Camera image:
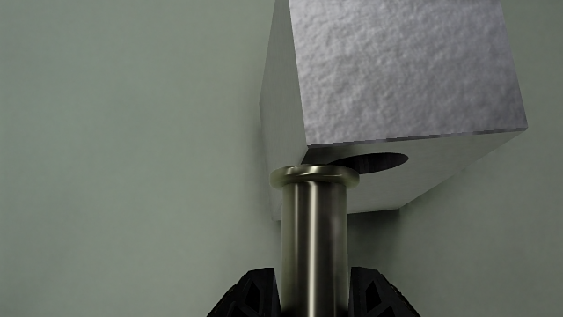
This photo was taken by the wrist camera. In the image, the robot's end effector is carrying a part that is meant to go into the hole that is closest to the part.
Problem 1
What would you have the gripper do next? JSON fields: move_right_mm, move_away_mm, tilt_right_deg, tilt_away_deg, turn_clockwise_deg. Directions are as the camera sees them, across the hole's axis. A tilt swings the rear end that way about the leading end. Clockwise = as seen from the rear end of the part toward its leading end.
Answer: {"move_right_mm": 10.9, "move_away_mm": 8.4, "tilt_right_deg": 7, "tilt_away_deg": 1, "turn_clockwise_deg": 0}
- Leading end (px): (314, 173)
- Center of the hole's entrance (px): (363, 164)
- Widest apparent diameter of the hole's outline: 89 px
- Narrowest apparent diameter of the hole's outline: 19 px
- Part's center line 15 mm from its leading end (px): (314, 245)
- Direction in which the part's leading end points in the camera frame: [0.01, -0.97, 0.25]
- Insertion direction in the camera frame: [-0.11, -0.96, 0.25]
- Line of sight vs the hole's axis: 77°
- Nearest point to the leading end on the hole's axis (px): (365, 174)
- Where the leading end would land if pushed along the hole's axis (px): (312, 163)
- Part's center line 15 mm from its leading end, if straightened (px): (323, 245)
